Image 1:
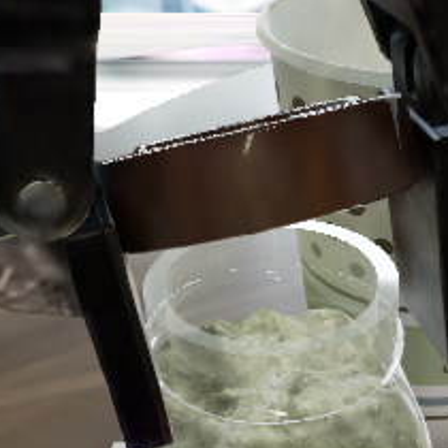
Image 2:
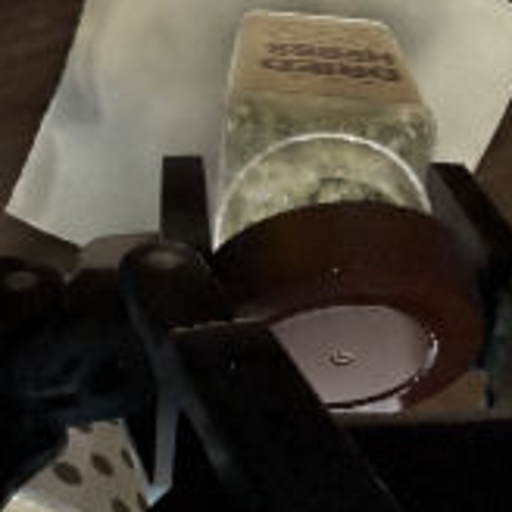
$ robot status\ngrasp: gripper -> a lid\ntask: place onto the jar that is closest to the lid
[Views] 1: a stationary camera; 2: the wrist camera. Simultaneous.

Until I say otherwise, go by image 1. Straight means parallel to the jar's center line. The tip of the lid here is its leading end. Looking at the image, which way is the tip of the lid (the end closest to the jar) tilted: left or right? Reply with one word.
right
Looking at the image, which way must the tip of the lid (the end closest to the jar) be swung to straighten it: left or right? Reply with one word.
left
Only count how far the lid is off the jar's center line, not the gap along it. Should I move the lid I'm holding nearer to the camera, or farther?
I should move it farther.
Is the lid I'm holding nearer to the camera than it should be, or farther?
It's nearer than it should be.
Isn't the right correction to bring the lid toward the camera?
No
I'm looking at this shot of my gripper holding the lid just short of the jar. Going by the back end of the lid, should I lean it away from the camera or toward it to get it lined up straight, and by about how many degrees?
Toward the camera, 22°
